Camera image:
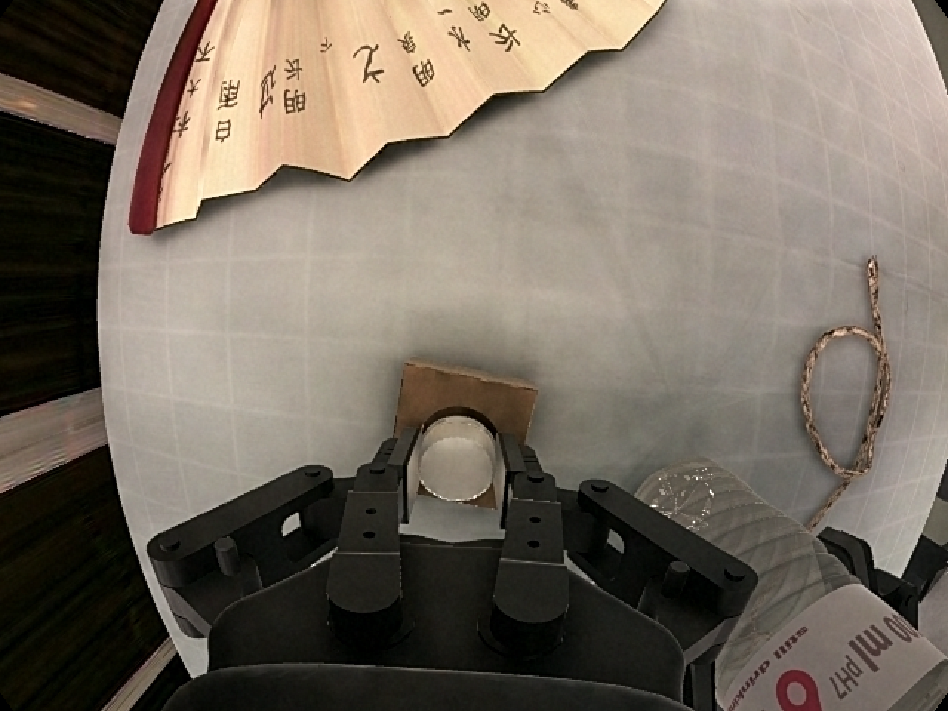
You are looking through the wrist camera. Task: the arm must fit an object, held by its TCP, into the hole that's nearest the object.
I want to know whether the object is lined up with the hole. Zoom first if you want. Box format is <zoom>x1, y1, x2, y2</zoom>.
<zoom>390, 350, 560, 520</zoom>
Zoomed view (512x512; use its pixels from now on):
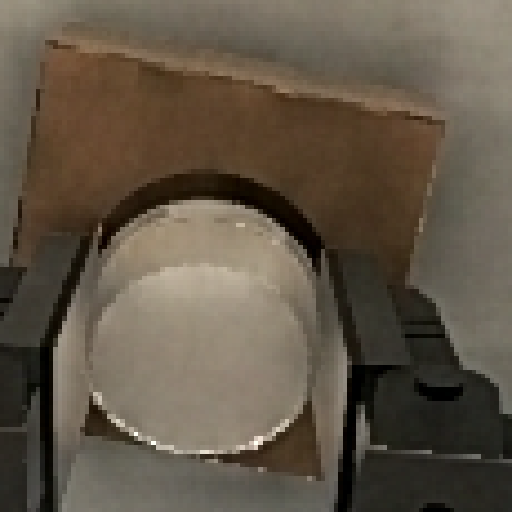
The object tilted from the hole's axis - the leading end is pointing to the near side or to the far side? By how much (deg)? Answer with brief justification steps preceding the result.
Leading end at [206, 308]
10 mm back along its center line: [203, 337]
If it were straight, that would be at [200, 336]
The difference has a component of 0.5 px to the far side
At about 7.09 px/mm, that's 0.5 / 7.09 = 0.1 mm
Its rear end leans asin(0.1 / 10) = 1° that way, so its leading end points to the near side
=> Near side, 1°
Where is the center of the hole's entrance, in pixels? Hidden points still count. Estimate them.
[209, 290]
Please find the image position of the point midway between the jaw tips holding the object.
[205, 330]
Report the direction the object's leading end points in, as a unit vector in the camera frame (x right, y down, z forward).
[-0.01, -0.15, 0.99]
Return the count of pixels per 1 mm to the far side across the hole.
6.7
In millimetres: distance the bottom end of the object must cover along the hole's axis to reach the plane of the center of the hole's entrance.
2.5 mm
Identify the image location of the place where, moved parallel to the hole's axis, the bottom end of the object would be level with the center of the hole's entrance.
[207, 301]
